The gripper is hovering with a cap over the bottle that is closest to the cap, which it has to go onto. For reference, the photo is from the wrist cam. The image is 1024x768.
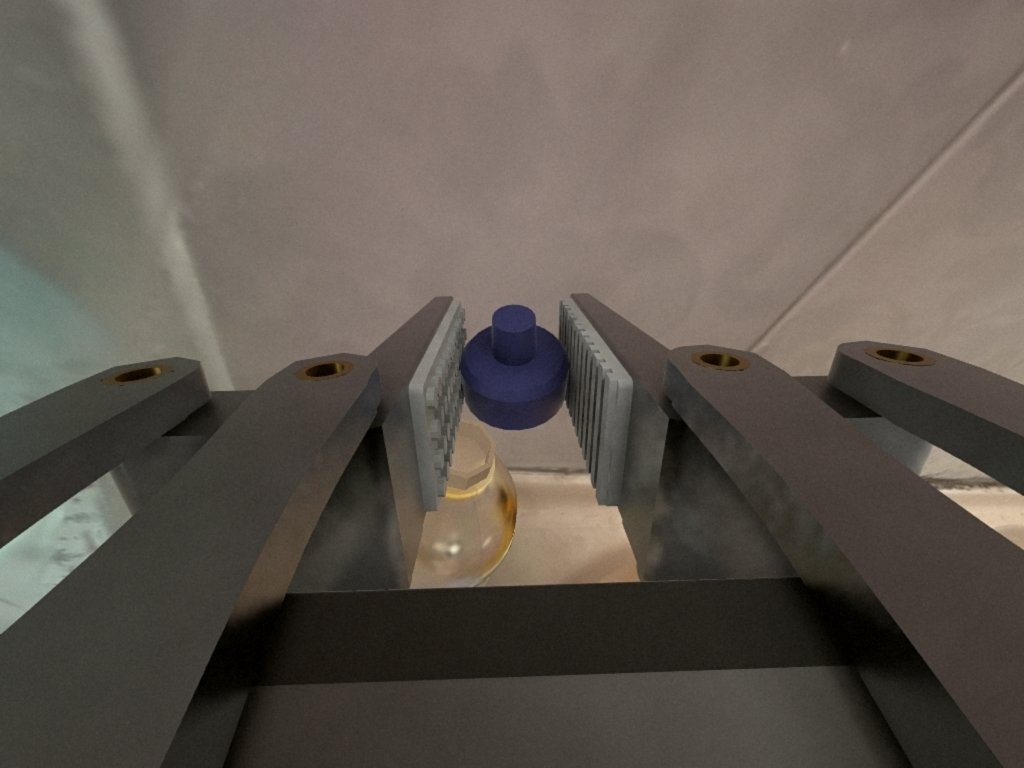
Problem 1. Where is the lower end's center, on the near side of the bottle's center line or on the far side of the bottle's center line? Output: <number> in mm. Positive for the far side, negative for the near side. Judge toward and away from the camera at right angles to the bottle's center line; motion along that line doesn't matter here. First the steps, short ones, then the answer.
Lower end at [514, 388], bottle at [462, 445]
Gap along the axis ≈ 22.8 mm
Pushed straight on, it lands at [494, 439]
Its miss has a component of 16.1 px to the far side
Scale that way ≈ 2.96 px/mm
Offset = 16.1 / 2.96 = 5.4 mm
So: 5.4
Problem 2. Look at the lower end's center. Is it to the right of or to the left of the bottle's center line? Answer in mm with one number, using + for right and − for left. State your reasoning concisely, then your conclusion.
Lower end at [514, 388], bottle at [462, 445]
Gap along the axis ≈ 22.8 mm
Pushed straight on, it lands at [494, 439]
Its miss has a component of 27.7 px right
Scale that way ≈ 3.56 px/mm
Offset = 27.7 / 3.56 = 7.8 mm
So: 7.8
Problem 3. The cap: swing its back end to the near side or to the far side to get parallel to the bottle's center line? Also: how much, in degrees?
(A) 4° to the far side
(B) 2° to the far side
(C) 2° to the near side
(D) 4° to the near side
A
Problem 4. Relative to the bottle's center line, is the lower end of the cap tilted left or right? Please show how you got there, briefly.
Lower end at [514, 388]
20 mm back along its center line: [514, 325]
If it were straight, that would be at [539, 327]
The difference has a component of 24.5 px left
At about 4.79 px/mm, that's 24.5 / 4.79 = 5.1 mm
Its back end leans asin(5.1 / 20) = 15° that way, so its lower end points right
So: Right
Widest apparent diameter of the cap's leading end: 102 px
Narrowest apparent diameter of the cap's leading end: 77 px
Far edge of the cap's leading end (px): [524, 353]
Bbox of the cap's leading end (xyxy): [463, 353, 565, 430]
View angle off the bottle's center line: 34°
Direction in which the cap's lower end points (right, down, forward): [0.01, 0.66, 0.75]
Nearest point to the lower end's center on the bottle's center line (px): [478, 393]
